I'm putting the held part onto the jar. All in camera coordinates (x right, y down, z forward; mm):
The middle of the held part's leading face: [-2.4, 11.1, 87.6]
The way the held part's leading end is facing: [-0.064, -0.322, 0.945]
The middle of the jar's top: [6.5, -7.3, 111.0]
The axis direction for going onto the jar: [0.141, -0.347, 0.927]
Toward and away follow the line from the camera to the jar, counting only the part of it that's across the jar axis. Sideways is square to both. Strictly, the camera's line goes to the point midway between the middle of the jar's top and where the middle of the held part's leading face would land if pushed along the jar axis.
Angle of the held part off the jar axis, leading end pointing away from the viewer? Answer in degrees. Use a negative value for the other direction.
5

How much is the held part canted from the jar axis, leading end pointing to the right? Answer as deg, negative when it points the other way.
-11

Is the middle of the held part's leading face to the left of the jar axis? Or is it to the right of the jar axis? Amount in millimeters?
left, 2 mm

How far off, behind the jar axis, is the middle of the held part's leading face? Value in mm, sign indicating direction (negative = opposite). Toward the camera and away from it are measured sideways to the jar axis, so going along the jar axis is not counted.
10
